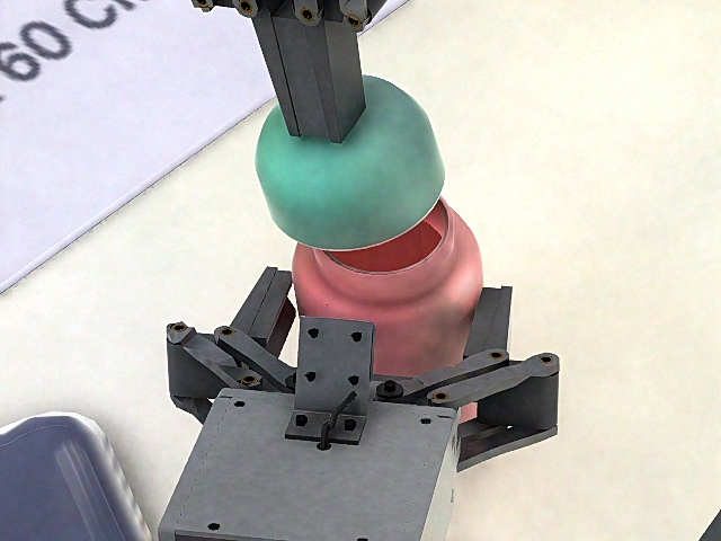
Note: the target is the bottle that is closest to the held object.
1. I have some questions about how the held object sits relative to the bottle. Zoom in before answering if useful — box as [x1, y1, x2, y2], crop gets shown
[240, 30, 540, 330]
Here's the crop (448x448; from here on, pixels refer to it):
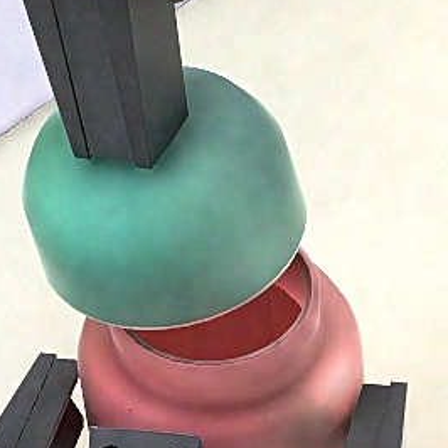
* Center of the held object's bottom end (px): (174, 235)
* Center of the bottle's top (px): (211, 288)
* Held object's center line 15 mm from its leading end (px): (161, 196)
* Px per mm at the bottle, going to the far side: 2.8
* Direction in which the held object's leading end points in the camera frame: [0.23, 0.67, 0.70]
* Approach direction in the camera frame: [0.08, 0.63, 0.77]
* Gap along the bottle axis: 6 mm
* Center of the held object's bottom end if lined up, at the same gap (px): (210, 273)
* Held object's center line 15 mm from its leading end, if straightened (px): (170, 198)
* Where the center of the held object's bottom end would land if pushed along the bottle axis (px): (176, 251)

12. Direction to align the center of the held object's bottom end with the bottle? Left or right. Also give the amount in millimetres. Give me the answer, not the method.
Right, 8 mm

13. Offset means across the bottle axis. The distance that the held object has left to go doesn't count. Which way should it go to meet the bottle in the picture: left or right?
Right

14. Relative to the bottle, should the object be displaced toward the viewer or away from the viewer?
Toward the viewer

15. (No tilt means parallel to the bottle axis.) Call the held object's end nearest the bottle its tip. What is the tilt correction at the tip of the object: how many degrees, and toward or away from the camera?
4.9° away from the camera

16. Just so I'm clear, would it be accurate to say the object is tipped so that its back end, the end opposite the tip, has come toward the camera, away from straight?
No

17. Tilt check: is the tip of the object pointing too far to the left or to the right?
right

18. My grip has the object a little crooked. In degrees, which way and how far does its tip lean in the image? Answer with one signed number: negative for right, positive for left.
-8.3°
